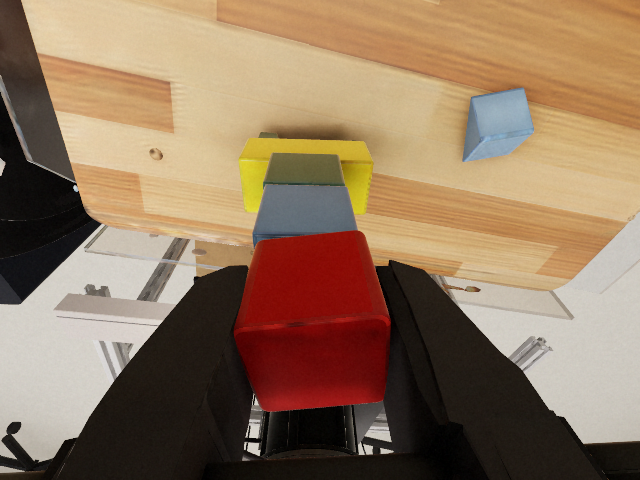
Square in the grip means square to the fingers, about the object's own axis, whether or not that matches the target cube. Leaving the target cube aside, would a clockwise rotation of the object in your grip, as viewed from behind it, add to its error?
No

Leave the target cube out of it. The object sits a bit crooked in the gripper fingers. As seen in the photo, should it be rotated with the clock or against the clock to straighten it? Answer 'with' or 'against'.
with

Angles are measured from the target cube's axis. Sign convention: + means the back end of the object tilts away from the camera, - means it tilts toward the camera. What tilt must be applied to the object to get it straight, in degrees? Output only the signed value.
+4.4

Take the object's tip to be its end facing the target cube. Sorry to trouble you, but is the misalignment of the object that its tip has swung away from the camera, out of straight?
Yes

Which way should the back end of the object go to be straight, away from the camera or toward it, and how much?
Away from the camera, 4.4 degrees.

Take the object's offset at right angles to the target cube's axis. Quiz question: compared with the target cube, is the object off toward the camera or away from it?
Toward it

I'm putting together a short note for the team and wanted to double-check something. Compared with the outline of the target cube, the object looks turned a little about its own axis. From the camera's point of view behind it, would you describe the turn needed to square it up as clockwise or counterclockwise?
Clockwise

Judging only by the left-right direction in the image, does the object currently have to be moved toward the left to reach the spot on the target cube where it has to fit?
Yes

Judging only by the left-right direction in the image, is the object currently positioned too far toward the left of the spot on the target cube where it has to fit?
No
